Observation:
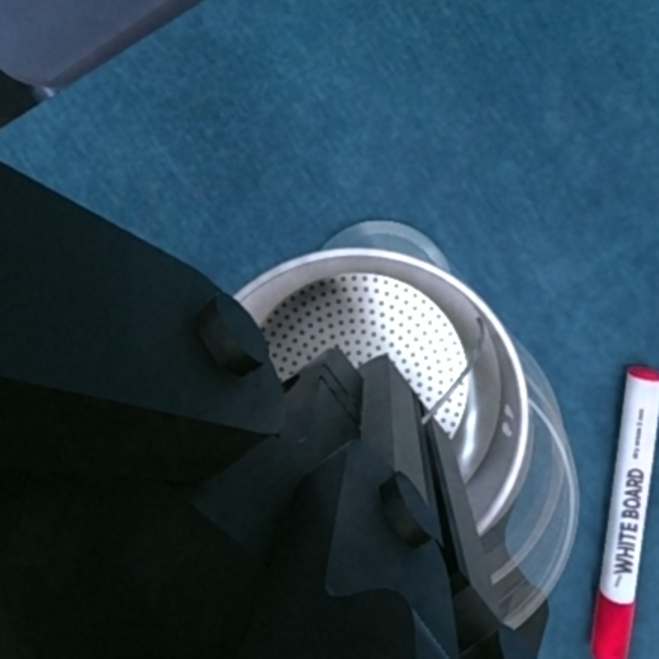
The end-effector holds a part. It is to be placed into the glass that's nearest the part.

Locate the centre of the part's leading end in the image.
x=355, y=383
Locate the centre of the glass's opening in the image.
x=421, y=510
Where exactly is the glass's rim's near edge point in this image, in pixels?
x=401, y=367
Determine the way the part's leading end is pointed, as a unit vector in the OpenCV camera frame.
[-0.06, -0.06, 1.00]
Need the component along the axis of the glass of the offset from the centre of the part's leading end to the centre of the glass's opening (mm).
13.0 mm
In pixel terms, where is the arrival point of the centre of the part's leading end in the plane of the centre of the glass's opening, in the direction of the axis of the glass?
x=354, y=358
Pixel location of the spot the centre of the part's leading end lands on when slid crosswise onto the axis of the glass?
x=430, y=552
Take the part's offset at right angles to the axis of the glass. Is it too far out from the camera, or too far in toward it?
Too far in toward the camera, 31.0 mm.
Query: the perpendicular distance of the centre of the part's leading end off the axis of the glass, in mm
32.1 mm
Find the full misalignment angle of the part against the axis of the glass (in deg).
1 deg
